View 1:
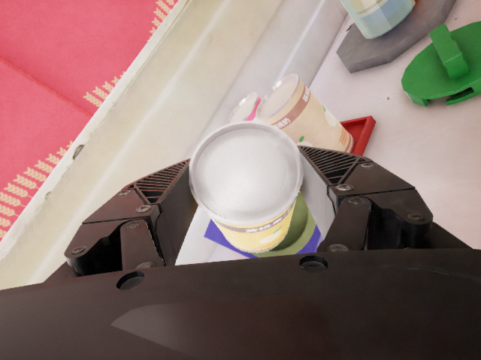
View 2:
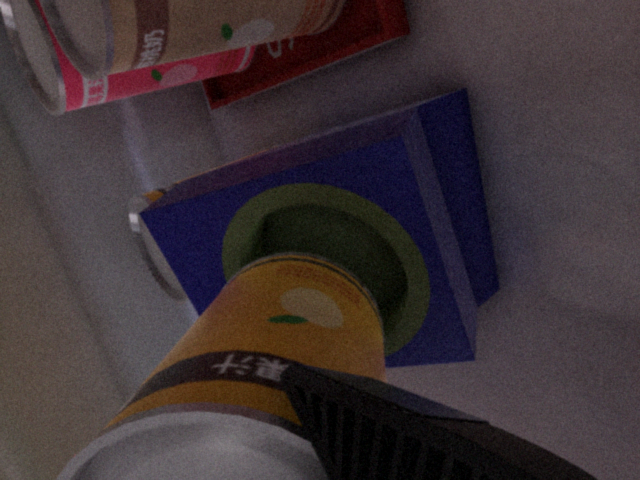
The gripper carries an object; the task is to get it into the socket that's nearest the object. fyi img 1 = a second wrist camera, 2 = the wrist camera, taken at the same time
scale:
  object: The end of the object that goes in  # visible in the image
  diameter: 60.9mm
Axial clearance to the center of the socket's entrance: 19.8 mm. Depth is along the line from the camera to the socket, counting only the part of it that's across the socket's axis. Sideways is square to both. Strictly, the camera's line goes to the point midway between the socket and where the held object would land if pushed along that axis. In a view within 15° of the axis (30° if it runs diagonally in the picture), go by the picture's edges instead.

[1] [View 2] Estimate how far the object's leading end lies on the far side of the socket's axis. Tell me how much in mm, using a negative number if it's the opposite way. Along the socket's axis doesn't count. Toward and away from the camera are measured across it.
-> +10.1
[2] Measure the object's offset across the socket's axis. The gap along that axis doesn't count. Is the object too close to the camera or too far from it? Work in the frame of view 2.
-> Too far
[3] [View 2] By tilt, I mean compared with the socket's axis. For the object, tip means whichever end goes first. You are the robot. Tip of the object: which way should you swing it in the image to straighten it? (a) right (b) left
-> a
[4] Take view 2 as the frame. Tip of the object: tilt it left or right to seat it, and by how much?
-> Right by 4°
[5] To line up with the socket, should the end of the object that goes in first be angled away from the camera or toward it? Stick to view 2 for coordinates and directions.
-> toward
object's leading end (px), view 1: (254, 216)
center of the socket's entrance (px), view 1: (272, 214)
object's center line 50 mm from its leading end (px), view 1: (250, 196)
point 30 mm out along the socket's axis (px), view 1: (259, 207)
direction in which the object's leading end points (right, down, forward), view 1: [0.11, 0.41, 0.91]
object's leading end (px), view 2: (296, 336)
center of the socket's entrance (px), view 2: (320, 282)
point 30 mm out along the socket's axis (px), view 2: (292, 335)
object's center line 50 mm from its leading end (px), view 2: (268, 421)
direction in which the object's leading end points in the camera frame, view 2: [0.09, -0.23, 0.97]
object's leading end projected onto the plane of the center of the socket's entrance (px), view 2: (313, 302)
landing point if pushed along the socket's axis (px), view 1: (263, 220)
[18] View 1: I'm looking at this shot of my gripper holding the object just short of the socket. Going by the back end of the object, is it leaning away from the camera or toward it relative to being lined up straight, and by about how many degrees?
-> Toward the camera, 16°
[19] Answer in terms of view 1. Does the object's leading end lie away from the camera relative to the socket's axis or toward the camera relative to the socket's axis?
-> away
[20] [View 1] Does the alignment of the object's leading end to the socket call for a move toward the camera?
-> yes
